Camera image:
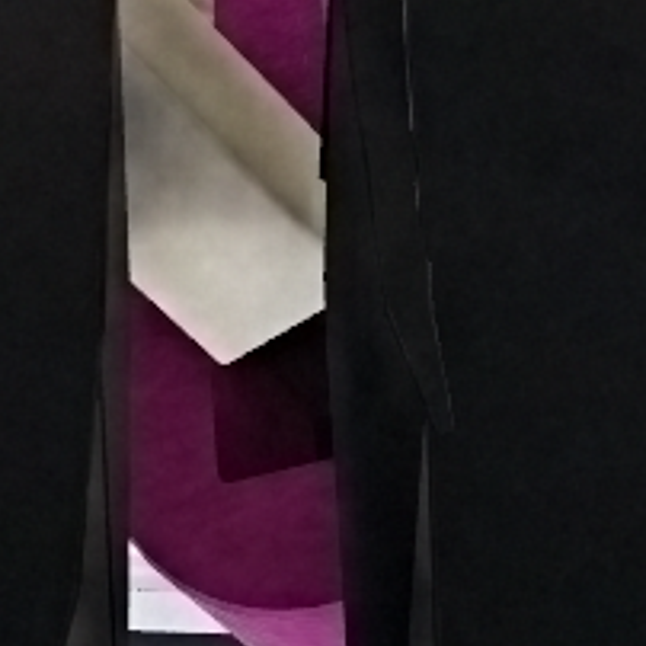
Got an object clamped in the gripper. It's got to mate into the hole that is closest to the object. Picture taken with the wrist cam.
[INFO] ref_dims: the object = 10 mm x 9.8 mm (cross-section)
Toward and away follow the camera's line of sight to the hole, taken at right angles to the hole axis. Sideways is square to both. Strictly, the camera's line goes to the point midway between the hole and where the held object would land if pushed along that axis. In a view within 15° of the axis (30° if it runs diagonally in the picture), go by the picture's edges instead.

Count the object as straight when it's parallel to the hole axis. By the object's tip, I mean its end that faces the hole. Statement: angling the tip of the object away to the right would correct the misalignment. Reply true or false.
false
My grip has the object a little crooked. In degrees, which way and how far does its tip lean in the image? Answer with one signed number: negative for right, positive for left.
-6°
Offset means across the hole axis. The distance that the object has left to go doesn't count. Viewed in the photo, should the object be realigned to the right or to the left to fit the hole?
Left
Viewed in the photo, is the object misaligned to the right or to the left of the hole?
Right
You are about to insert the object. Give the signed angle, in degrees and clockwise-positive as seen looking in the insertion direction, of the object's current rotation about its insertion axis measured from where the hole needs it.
-6°
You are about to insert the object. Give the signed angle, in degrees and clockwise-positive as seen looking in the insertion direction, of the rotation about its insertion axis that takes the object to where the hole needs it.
+6°
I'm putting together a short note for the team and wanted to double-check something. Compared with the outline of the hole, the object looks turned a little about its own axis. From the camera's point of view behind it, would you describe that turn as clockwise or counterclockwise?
Counterclockwise
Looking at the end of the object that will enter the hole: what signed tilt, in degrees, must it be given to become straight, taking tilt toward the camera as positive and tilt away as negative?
-22°
